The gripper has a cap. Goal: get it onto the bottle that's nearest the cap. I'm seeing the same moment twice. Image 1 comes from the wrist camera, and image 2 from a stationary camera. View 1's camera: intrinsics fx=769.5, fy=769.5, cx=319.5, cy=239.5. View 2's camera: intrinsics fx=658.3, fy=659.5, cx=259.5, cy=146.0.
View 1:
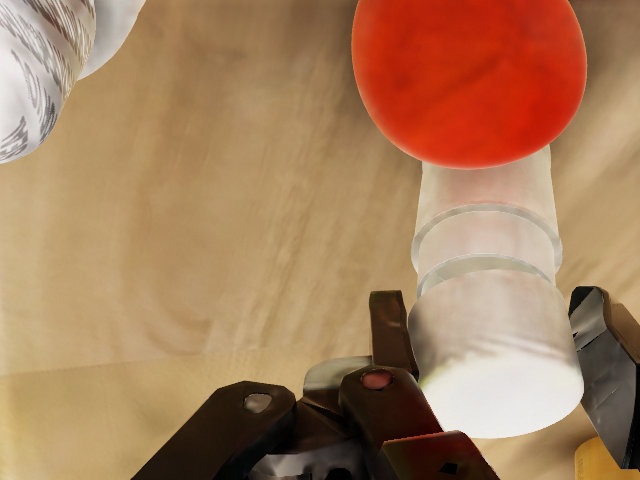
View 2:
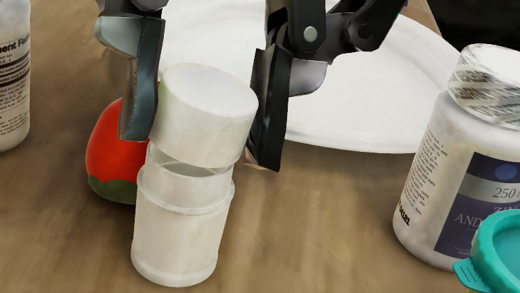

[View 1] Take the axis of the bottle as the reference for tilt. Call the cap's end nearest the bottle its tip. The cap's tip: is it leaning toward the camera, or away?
toward
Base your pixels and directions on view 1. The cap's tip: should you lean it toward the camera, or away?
away
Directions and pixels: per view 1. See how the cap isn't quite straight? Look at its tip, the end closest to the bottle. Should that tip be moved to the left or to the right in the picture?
Right
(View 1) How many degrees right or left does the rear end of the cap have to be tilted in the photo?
8.9° left.
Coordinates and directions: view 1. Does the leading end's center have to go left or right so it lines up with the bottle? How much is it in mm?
Left, 0.2 mm
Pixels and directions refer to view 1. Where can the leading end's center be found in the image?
(485, 318)
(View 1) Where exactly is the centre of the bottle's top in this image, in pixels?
(484, 299)
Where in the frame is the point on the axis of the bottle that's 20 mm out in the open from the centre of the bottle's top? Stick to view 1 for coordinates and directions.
(483, 378)
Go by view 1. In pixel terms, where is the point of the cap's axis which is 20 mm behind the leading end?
(500, 403)
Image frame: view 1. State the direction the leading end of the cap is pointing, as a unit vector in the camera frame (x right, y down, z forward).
[0.00, -0.75, 0.66]
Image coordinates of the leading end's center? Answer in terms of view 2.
(193, 138)
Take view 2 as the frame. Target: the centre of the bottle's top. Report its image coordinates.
(191, 152)
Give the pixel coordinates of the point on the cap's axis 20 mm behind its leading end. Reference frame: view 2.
(212, 86)
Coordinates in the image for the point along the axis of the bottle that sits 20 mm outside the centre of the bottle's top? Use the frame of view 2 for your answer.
(199, 99)
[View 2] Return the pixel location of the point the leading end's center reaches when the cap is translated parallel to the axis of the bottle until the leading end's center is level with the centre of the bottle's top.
(191, 151)
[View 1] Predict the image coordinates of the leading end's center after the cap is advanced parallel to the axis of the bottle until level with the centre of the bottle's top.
(485, 298)
